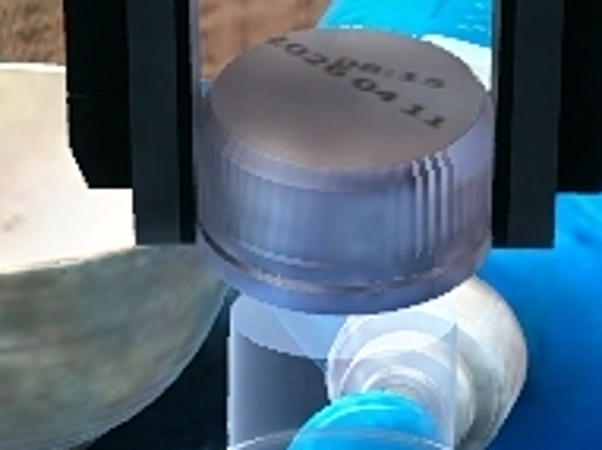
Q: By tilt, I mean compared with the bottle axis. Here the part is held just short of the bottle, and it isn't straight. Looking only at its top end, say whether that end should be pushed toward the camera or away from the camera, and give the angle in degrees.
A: Away from the camera, 11.5°
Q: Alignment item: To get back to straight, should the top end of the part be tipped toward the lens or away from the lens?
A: The top end should be tipped 11.5° away from the lens.
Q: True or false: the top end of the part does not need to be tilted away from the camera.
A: False
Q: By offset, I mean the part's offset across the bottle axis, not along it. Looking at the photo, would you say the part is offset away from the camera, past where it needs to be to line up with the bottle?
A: Yes
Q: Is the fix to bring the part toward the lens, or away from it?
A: Toward the lens, 4.9 mm.
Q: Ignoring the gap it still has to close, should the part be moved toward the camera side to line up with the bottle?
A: Yes
